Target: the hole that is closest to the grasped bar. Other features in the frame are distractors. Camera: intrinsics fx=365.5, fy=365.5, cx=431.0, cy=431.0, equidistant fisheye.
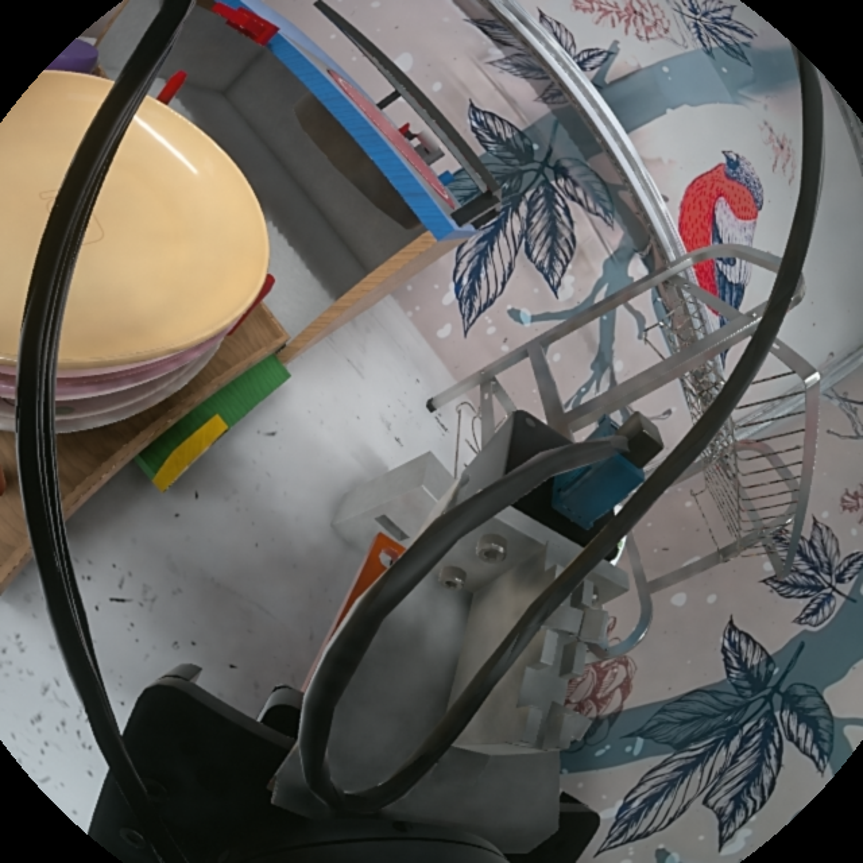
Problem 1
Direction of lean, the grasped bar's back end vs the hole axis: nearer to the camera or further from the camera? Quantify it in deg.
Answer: Nearer, 2°

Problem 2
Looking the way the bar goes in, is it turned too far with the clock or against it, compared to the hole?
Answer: Against it

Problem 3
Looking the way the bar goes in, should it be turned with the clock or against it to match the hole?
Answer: With it

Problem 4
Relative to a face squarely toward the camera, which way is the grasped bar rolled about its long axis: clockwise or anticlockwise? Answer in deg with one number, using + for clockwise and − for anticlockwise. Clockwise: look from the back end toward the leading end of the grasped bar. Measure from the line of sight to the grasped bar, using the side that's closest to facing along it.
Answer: 17

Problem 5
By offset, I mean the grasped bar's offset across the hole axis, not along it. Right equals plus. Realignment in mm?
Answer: -3.3 mm

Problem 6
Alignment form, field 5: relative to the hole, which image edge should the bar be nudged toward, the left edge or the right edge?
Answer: Left edge
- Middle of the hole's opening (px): [392, 528]
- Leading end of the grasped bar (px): [393, 544]
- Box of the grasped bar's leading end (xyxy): [374, 531, 412, 557]
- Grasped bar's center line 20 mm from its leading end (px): [382, 569]
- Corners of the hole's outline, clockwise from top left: [373, 518], [384, 514], [410, 537], [399, 541]
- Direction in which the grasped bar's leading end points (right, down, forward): [0.24, -0.51, 0.83]
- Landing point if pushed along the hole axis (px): [397, 530]
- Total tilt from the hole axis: 7°
